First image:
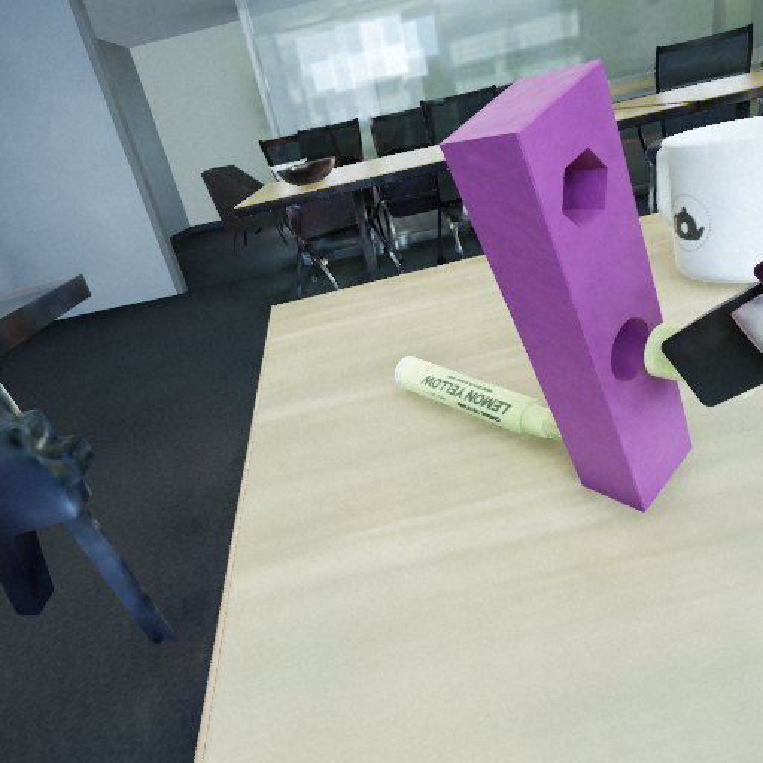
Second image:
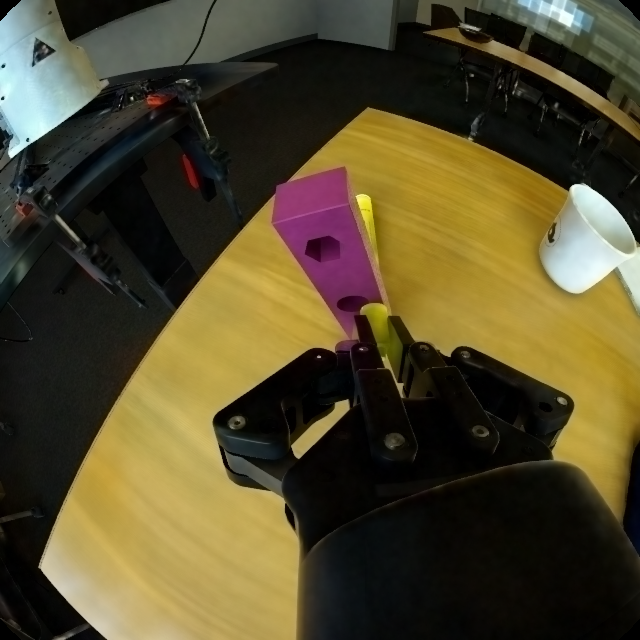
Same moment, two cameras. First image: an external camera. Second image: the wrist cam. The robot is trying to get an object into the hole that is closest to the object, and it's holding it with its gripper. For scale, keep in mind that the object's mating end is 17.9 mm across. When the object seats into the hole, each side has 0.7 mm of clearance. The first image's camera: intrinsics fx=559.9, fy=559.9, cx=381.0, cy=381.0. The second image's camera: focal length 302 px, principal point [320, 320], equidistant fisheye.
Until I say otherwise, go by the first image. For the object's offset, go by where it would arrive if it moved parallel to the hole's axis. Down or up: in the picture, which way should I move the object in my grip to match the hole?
down

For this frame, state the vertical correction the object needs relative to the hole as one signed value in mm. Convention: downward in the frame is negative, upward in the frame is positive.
-1.6 mm

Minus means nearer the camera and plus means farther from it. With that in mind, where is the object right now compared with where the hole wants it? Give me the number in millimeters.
+13.5 mm

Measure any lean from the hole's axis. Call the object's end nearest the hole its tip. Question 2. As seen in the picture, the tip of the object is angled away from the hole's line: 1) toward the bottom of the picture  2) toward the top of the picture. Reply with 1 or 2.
1

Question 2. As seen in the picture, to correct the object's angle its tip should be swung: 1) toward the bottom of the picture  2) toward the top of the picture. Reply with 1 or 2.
2
